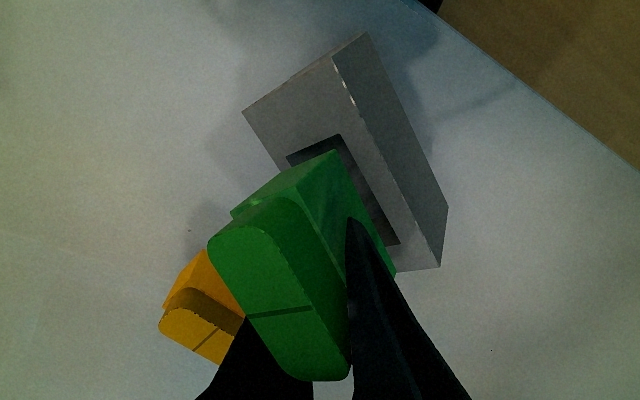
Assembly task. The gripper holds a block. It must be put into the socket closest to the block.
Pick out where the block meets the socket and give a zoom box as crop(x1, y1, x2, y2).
crop(170, 80, 490, 400)
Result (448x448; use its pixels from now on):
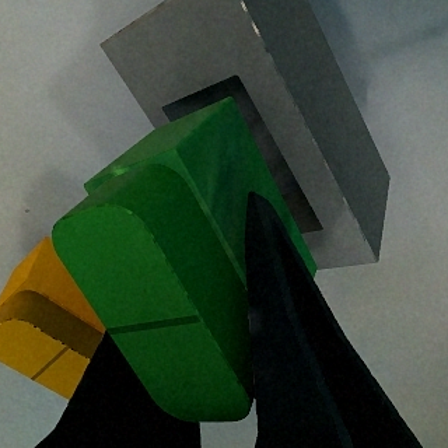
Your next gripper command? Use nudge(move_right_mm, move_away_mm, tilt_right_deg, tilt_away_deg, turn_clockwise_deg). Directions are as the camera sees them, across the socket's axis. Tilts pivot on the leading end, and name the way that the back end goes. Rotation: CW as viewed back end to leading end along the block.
nudge(-2.3, -0.1, 3, 8, 0)
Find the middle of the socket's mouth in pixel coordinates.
[243, 169]
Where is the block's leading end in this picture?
[235, 199]
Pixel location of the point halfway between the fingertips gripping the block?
[213, 211]
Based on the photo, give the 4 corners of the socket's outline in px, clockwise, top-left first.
[160, 107], [237, 74], [324, 229], [248, 243]
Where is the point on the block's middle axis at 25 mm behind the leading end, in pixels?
[205, 243]
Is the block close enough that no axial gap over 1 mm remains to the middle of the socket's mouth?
no
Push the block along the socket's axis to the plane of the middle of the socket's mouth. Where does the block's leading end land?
[249, 172]
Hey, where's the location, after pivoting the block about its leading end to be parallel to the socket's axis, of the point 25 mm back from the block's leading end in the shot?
[206, 253]
